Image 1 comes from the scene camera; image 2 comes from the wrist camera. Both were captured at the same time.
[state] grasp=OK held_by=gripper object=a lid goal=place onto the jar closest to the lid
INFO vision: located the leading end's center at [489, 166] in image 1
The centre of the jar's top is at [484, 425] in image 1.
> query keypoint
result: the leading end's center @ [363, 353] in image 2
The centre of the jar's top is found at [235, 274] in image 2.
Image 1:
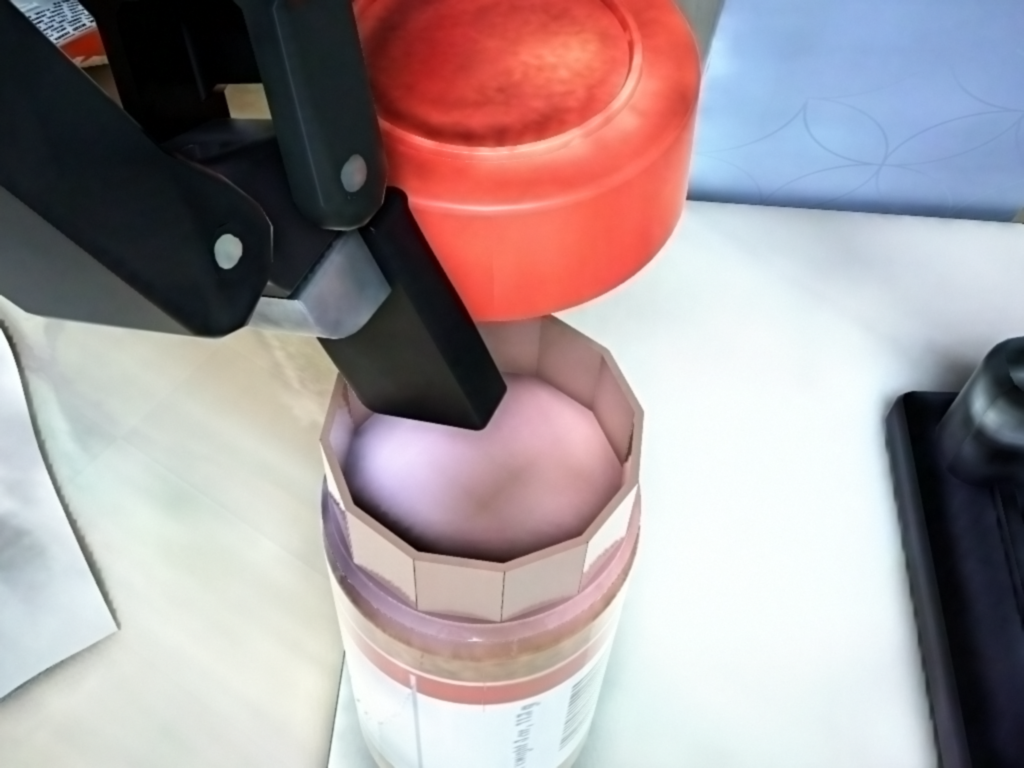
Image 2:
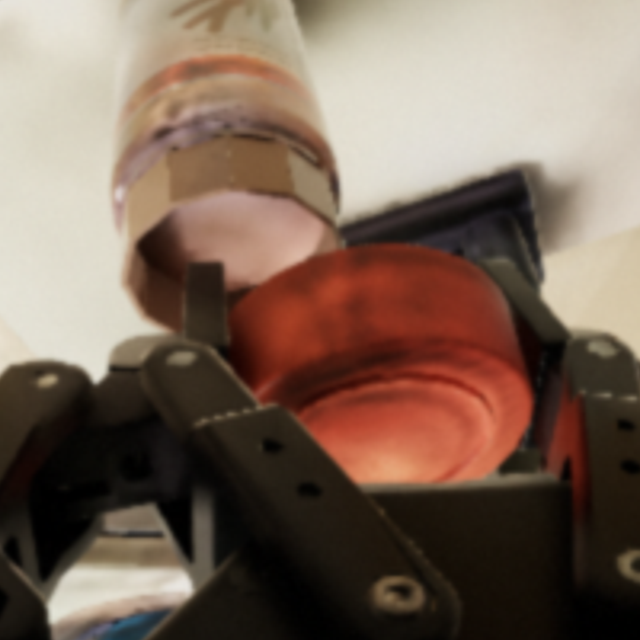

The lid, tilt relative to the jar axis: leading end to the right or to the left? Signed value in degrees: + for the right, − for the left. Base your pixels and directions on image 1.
2

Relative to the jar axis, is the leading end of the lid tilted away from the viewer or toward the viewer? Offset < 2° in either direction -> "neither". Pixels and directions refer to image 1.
neither

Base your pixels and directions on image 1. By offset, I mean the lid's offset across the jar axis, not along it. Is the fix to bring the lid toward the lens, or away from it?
Toward the lens, 23 mm.

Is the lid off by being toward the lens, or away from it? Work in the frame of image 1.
Away from the lens, 23 mm.
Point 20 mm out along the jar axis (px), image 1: [486, 343]
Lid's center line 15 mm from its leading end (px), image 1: [488, 82]
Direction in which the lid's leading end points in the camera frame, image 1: [0.00, 0.57, 0.82]
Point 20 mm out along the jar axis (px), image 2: [243, 347]
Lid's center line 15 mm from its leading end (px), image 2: [376, 420]
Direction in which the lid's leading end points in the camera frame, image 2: [-0.05, -0.70, 0.71]
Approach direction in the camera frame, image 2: [-0.09, -0.72, 0.69]
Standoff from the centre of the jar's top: 0.031 m
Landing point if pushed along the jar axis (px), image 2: [336, 236]
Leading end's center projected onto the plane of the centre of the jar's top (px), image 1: [485, 307]

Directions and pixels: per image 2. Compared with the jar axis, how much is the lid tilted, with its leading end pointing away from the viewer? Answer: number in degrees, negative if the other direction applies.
2
